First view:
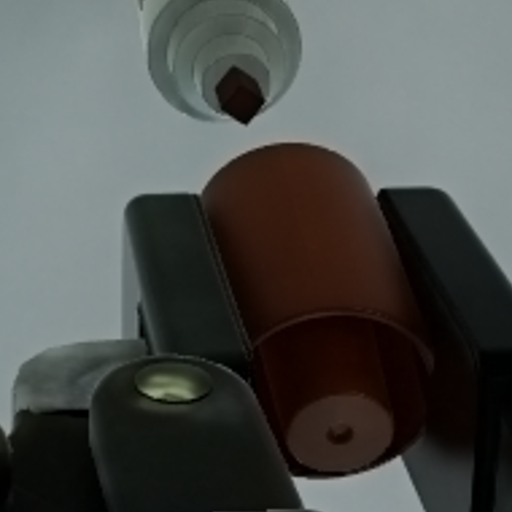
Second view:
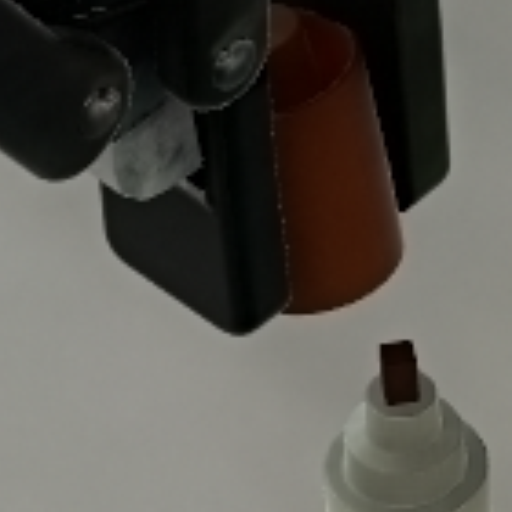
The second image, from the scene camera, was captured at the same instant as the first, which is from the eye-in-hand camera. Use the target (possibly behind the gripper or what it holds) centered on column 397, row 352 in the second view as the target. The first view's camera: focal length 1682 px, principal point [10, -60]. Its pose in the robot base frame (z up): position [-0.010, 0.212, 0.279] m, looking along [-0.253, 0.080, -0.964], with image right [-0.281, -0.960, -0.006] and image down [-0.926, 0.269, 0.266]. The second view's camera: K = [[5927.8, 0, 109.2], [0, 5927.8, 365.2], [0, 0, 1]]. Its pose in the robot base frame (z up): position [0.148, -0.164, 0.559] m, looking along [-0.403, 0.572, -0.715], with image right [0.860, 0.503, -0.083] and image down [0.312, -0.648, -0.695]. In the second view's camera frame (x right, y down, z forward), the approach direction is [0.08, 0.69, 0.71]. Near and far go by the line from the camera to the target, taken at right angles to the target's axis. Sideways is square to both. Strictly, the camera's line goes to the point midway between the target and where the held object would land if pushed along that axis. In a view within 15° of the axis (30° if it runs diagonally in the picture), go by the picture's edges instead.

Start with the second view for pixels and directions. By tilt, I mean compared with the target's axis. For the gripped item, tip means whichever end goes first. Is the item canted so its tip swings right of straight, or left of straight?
Right
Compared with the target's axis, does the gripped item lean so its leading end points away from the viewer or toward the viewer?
toward
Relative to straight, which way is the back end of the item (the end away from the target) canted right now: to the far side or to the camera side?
Far side
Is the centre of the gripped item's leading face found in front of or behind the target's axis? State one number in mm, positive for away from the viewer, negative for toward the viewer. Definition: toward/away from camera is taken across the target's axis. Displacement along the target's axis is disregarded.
4
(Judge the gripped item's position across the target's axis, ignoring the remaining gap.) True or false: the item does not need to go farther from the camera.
True
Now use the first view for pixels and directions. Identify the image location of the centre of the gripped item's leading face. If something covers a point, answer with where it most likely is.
[284, 216]
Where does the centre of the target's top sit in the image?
[243, 106]
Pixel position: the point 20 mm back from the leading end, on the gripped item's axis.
[318, 351]
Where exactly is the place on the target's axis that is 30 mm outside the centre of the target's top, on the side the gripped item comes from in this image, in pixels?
[286, 229]
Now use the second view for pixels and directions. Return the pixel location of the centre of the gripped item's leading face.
[319, 261]
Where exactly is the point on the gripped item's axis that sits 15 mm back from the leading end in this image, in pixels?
[288, 147]
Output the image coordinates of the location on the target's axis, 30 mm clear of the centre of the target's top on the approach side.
[383, 145]
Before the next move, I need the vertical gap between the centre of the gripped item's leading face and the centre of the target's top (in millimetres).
11
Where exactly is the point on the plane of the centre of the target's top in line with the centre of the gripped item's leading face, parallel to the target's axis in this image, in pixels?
[325, 332]
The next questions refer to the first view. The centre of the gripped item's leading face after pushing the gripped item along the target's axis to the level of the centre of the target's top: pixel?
[269, 174]
